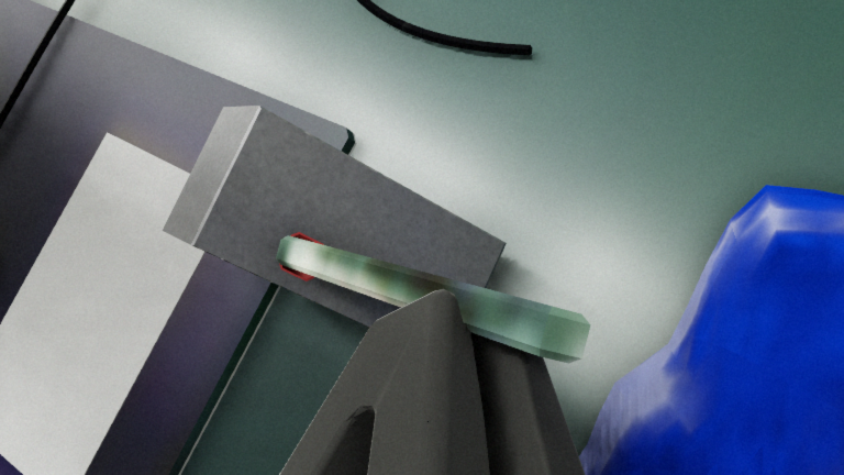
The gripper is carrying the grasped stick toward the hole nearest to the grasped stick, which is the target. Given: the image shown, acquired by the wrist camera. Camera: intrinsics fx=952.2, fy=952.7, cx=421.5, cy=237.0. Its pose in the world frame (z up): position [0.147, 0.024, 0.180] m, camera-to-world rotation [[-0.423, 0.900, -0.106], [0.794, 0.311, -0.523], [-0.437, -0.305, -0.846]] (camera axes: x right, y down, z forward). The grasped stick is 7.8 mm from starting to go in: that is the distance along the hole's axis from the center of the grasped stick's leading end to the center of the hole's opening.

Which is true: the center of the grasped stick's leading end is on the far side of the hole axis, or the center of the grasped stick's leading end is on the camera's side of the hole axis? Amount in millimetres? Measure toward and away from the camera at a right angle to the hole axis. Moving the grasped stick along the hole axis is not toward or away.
5.0 mm to the camera's side
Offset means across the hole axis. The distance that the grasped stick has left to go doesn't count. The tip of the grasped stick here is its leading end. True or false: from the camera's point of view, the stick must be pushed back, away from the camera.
True
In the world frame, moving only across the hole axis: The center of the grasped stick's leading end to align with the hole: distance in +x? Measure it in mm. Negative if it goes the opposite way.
-0.3
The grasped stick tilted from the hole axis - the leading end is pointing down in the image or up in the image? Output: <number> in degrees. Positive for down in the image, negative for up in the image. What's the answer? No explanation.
1.2
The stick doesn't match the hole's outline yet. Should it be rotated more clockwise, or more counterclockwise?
It should be rotated more clockwise.
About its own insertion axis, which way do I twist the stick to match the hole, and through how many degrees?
Clockwise, through 10.7 degrees.
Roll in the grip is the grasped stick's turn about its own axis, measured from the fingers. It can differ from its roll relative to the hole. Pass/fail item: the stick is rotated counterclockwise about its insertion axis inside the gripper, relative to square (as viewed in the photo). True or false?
True
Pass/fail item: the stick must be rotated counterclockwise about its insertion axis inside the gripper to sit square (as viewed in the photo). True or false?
False
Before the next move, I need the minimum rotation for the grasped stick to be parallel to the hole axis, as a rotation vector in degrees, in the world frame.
[0, 1, -1]
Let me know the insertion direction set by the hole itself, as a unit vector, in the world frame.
[0.00, -0.85, -0.52]
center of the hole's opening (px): (302, 256)
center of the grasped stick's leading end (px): (292, 252)
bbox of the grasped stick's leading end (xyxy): [274, 234, 310, 270]
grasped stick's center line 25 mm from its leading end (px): (351, 270)
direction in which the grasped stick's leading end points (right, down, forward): [-0.46, -0.09, 0.88]
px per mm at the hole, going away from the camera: 5.3
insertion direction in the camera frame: [-0.45, -0.11, 0.89]
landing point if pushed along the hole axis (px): (278, 246)
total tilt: 1.2°
